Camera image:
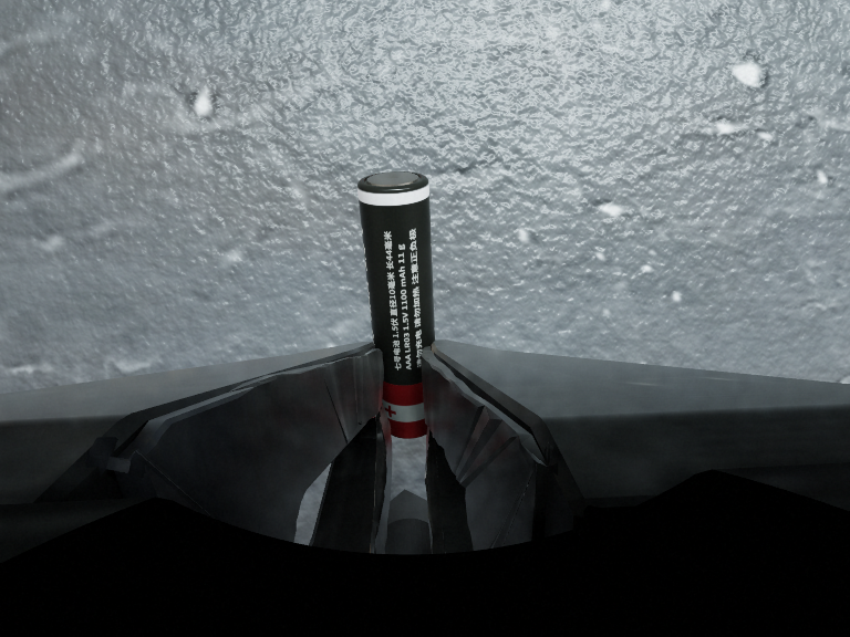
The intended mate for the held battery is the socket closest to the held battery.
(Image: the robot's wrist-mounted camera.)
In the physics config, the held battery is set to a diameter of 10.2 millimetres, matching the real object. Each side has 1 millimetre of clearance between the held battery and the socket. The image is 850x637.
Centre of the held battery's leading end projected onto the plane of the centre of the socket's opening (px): [417, 546]

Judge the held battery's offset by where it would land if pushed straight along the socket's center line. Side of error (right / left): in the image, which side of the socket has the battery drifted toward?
Right

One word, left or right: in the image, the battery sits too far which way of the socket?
right

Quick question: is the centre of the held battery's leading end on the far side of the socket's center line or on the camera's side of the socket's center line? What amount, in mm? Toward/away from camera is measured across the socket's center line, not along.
2.0 mm to the camera's side

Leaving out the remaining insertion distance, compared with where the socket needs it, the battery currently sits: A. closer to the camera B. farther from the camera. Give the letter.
A
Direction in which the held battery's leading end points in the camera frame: [0.04, 0.88, 0.47]

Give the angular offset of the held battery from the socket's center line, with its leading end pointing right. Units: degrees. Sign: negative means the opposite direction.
0.6
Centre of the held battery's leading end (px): [410, 426]
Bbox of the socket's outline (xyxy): [377, 518, 438, 563]

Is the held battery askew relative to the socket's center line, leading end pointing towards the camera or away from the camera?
Away

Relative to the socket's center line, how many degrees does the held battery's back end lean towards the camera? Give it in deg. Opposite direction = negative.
6.7
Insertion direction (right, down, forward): [0.04, 0.93, 0.36]
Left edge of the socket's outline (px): [377, 542]
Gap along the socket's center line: 27.7 mm
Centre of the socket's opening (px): [407, 539]
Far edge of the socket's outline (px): [406, 518]
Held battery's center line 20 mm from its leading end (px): [403, 329]
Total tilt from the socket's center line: 6.8°
